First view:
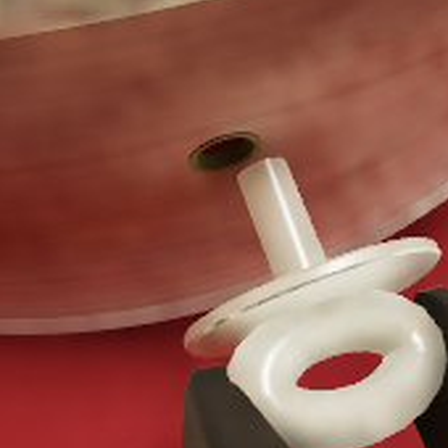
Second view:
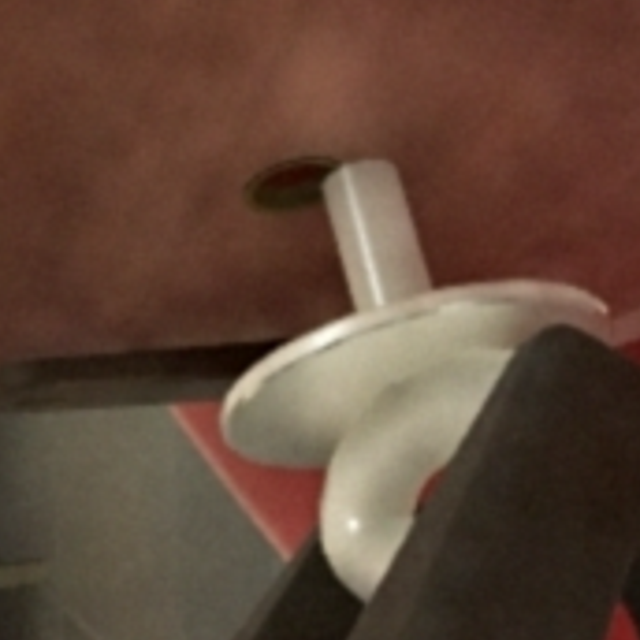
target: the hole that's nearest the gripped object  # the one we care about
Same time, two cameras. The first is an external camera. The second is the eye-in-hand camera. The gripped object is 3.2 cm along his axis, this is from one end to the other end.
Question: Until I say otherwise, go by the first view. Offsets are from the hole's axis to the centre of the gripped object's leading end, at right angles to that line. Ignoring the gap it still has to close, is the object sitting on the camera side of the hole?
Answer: No
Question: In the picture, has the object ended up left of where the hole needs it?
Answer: No
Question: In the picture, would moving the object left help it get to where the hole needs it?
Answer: Yes
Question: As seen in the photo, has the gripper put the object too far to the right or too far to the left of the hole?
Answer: It has put it too far to the right.
